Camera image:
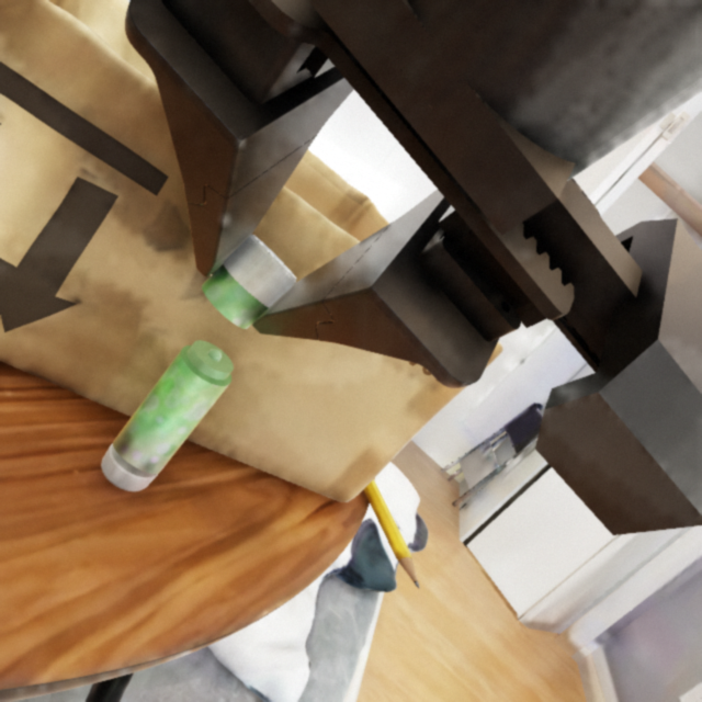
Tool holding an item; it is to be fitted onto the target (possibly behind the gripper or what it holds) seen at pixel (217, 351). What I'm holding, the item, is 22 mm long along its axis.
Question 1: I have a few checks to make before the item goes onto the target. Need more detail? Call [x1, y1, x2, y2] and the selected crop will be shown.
[150, 230, 340, 420]
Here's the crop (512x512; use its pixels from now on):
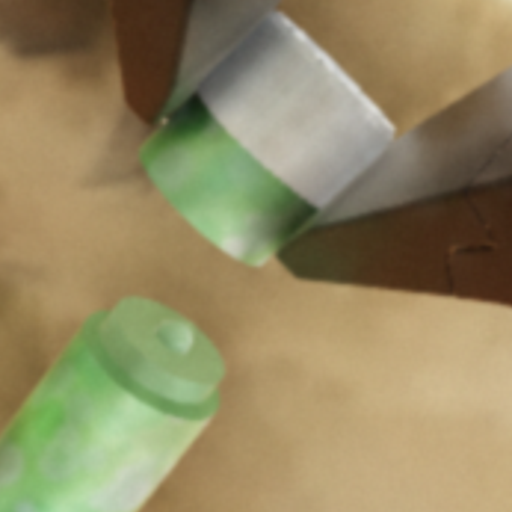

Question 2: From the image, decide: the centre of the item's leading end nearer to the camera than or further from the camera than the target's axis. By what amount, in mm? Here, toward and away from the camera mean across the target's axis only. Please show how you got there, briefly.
Lower end at [202, 206], target at [181, 326]
Gap along the axis ≈ 14.6 mm
Pushed straight on, it lands at [128, 299]
Its miss has a component of 10.6 px nearer to the camera
Scale that way ≈ 3.8 px/mm
Offset = 10.6 / 3.8 = 2.8 mm
So: nearer, 2.8 mm

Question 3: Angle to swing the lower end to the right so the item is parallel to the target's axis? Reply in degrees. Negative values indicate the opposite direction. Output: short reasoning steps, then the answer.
Lower end at [202, 206]
20 mm back along its center line: [329, 82]
If it were straight, that would be at [309, 69]
The difference has a component of 23.4 px to the right
At about 9.43 px/mm, that's 23.4 / 9.43 = 2.5 mm
Its back end leans asin(2.5 / 20) = 7° that way, so its lower end points to the left
So: 7

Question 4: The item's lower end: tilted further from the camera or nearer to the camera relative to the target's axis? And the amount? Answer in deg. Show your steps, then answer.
If it were straight, the item would be seen about 68° from end-on
It's seen about 76° from end-on
Its back end leans 76 - 68 = 8° further from the camera, so its lower end points nearer to the camera
So: nearer, 8 deg
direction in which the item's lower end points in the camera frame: [-0.73, 0.67, 0.14]
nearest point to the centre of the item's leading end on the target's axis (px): [254, 235]
